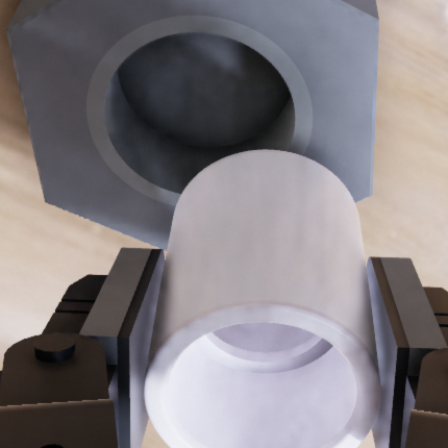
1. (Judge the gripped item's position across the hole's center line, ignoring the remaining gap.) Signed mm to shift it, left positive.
14 mm
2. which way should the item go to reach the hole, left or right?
left
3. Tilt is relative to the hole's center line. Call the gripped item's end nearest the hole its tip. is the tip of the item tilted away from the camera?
yes
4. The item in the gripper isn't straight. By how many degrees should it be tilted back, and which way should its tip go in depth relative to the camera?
5°, tip toward the camera
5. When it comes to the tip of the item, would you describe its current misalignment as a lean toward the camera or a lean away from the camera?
Away
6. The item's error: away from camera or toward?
Away from the camera.
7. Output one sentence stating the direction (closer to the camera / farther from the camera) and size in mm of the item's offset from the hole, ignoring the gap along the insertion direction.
The item is 14 mm farther from the camera.
